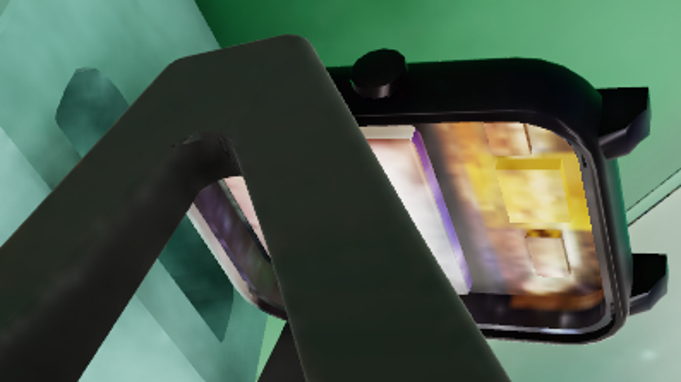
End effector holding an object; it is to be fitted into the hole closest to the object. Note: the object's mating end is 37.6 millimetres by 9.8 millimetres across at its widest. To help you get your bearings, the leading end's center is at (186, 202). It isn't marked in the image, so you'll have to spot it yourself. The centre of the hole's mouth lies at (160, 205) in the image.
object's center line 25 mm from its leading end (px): (386, 204)
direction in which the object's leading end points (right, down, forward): [-0.90, 0.00, 0.43]
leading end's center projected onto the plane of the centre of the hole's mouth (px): (169, 205)
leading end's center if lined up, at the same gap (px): (176, 202)
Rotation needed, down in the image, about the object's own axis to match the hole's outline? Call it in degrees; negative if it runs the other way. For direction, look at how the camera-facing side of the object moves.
-3
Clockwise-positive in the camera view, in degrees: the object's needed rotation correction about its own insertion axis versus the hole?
3°
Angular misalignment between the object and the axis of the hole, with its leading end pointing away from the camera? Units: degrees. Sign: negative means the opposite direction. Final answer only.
+5
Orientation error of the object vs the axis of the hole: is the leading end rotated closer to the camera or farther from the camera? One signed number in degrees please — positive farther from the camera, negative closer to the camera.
+5
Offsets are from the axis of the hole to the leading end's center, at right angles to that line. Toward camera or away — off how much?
2.2 mm away from the camera.
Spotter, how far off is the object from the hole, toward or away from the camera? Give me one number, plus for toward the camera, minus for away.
-2.2 mm
